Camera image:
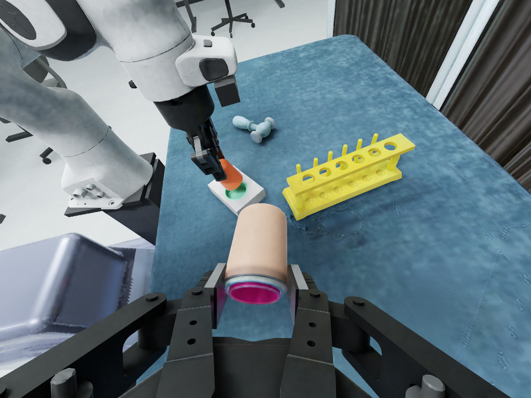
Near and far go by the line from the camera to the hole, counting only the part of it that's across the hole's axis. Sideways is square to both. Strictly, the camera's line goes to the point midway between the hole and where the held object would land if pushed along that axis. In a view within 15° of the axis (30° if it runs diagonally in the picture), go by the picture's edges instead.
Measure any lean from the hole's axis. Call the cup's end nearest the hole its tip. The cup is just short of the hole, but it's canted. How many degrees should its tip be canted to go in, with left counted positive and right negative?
+14°
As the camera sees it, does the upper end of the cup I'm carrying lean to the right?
No
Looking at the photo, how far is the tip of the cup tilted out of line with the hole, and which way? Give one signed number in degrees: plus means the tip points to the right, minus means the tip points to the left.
14°
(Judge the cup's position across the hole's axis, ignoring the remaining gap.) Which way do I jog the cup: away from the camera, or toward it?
toward
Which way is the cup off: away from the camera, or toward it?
away
